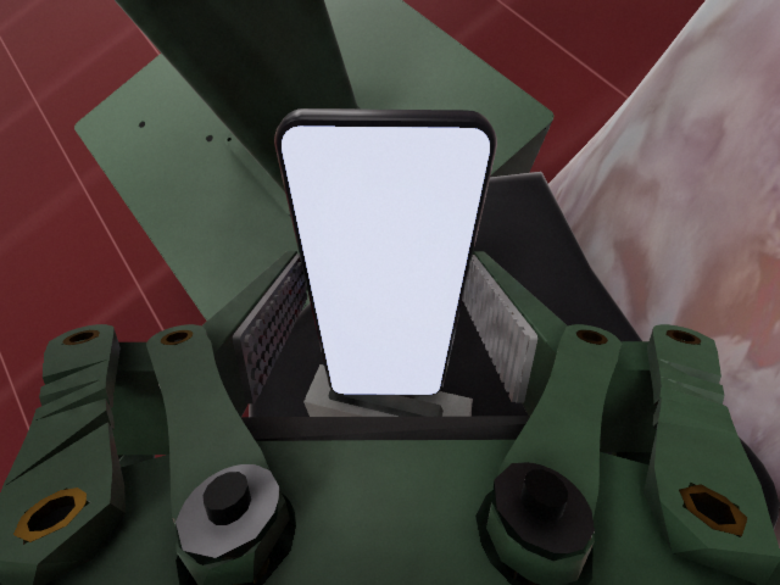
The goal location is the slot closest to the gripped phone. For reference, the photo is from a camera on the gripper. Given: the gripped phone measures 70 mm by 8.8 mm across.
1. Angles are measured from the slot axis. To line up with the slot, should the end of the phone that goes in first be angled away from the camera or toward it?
away
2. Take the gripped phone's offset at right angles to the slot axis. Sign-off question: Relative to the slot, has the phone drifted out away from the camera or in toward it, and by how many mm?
Out away from the camera, 4.1 mm
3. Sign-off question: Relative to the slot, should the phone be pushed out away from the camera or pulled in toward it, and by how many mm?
In toward the camera, 4.1 mm
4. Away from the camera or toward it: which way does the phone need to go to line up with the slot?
toward
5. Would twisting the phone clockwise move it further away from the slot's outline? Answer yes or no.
No
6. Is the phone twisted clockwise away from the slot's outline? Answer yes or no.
No
